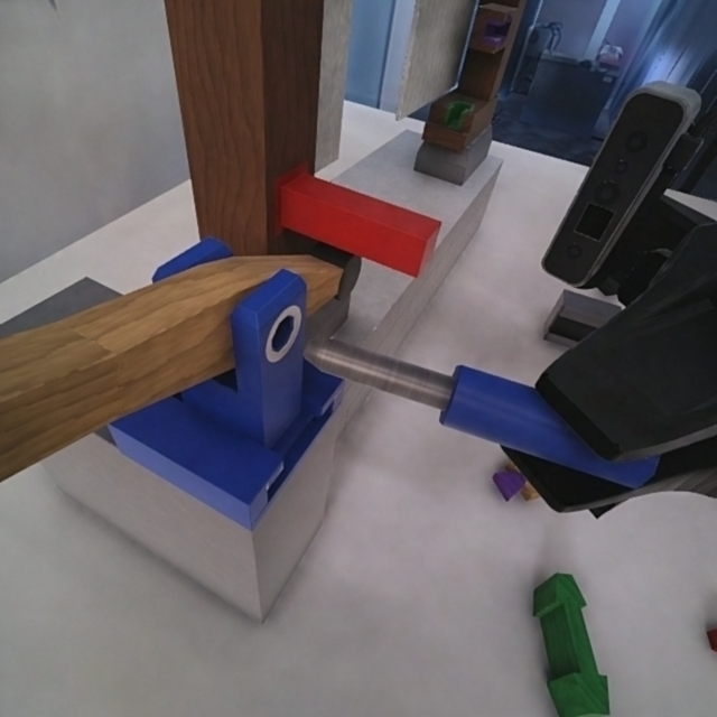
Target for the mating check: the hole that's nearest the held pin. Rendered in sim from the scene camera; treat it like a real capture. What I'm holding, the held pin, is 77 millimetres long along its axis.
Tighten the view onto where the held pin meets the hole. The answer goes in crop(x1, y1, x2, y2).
crop(250, 230, 450, 430)
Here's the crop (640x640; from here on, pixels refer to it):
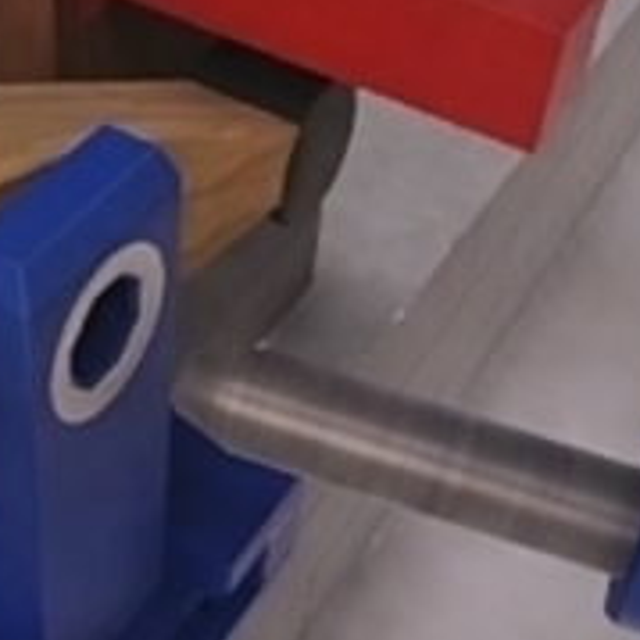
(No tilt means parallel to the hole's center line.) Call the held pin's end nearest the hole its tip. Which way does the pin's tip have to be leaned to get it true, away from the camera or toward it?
Away
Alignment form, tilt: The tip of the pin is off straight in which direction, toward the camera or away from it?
The tip is off straight by 8° toward the camera.
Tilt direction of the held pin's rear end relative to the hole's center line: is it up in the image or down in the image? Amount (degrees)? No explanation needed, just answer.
Up, 8°
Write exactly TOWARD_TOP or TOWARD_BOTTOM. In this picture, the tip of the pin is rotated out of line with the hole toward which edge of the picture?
TOWARD_BOTTOM
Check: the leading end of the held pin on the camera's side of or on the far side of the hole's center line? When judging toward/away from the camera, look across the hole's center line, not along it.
Camera's side
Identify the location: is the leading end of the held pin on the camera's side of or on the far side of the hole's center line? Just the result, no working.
Camera's side
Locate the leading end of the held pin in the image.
(182, 379)
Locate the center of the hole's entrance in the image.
(109, 332)
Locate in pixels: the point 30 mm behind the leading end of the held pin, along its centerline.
(578, 506)
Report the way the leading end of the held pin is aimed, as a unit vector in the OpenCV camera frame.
[-0.95, -0.30, 0.09]
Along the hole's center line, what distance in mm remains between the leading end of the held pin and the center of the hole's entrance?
8.0 mm
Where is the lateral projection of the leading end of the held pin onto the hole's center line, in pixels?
(199, 375)
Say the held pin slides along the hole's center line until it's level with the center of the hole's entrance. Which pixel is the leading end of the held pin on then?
(90, 335)
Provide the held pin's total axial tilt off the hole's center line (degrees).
11°
